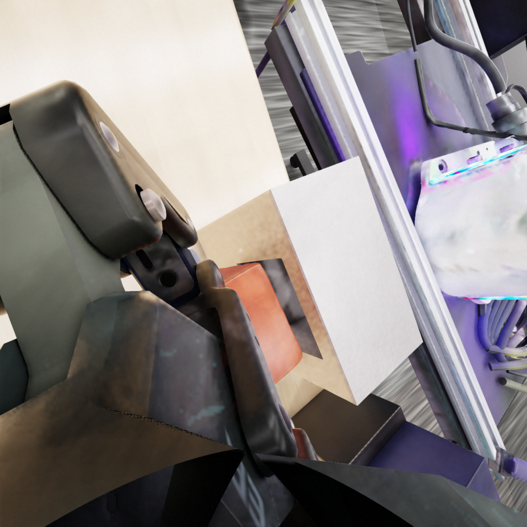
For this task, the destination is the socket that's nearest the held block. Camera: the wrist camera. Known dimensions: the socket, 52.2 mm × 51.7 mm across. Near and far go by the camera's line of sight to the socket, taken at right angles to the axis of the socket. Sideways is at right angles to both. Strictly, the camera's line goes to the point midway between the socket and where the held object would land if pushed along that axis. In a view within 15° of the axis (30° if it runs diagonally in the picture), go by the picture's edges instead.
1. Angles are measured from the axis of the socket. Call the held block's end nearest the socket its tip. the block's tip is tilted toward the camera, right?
no
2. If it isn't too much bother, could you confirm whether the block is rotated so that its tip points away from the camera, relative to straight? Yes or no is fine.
Yes
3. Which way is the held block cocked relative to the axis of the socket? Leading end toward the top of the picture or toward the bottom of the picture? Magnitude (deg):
Up, 3°
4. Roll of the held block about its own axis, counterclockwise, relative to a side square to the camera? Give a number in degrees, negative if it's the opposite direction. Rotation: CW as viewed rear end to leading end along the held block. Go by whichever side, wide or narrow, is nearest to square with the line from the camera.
-19
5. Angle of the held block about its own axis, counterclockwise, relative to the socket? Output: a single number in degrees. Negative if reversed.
0
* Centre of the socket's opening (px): [274, 305]
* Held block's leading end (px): [256, 308]
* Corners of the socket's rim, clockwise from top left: [236, 263], [281, 257], [323, 359], [269, 339]
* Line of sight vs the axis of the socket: 66°
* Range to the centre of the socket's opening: 15.5 cm
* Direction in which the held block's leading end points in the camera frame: [0.74, -0.43, 0.51]
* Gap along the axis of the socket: 9 mm
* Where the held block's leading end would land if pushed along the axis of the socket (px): [270, 299]
